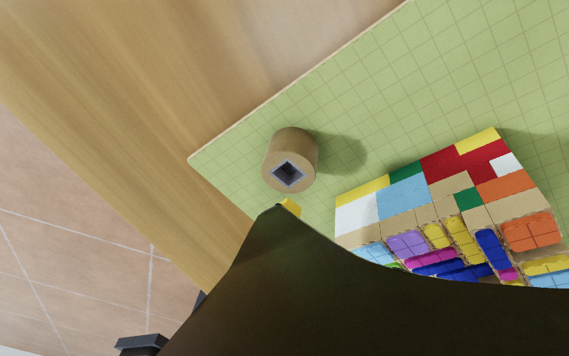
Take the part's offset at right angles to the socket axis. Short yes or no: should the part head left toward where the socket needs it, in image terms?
Yes

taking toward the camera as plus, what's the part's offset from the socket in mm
-2.2 mm

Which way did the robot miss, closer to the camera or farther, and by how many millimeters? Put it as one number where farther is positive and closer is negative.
+2.2 mm
